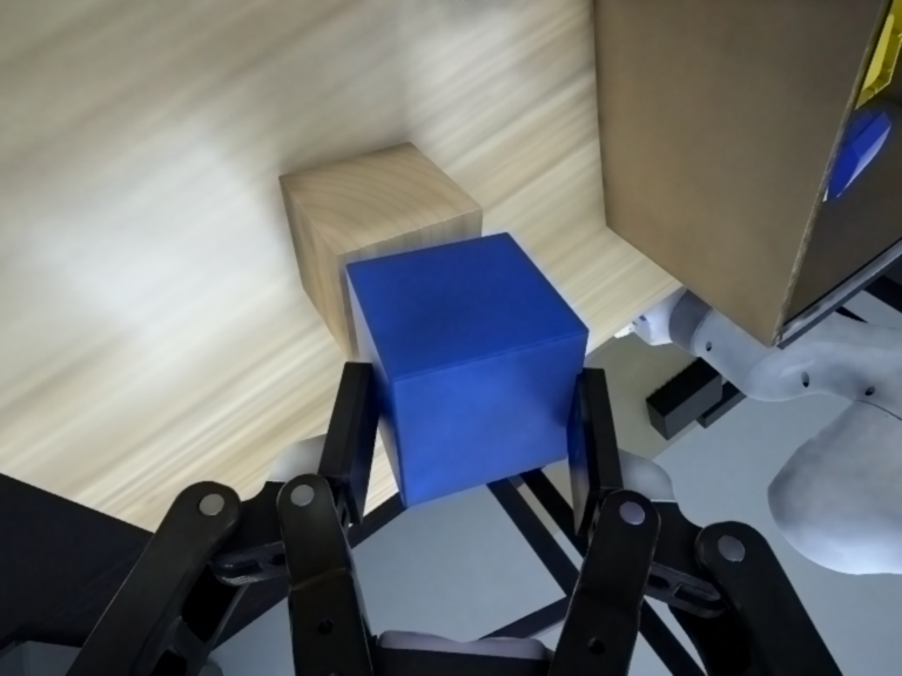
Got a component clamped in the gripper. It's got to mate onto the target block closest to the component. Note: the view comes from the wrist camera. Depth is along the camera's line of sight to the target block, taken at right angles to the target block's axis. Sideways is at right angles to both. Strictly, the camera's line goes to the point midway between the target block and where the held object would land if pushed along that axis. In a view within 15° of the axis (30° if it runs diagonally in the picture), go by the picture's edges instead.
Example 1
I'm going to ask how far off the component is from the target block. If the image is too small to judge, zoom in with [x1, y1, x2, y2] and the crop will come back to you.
[260, 90, 640, 470]
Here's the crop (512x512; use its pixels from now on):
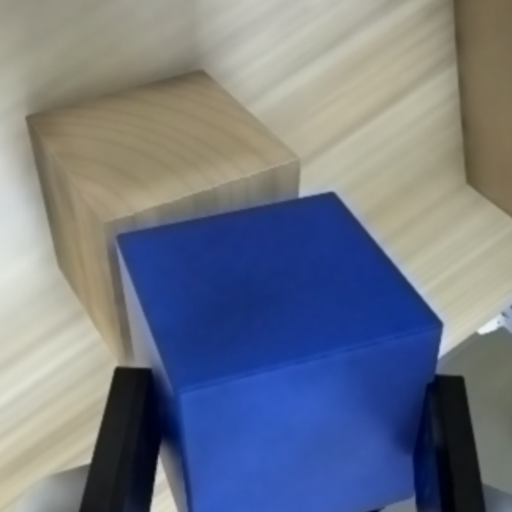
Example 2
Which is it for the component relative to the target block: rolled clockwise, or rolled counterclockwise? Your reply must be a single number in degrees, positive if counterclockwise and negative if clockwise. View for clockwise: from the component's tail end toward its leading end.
-0.6
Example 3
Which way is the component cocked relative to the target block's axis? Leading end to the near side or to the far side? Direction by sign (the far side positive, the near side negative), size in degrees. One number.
10.0
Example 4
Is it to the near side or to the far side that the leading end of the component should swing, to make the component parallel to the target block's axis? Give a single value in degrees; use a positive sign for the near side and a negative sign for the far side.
10.0
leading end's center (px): (232, 301)
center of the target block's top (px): (211, 274)
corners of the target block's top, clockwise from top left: (100, 222), (303, 156), (293, 312), (126, 381)
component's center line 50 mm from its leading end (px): (310, 449)
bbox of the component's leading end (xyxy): [113, 188, 334, 402]
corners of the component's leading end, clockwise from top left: (113, 232), (334, 188), (326, 355), (141, 402)
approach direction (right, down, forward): [-0.51, -0.62, 0.60]
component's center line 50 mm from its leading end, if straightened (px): (352, 448)
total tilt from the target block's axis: 12.5°
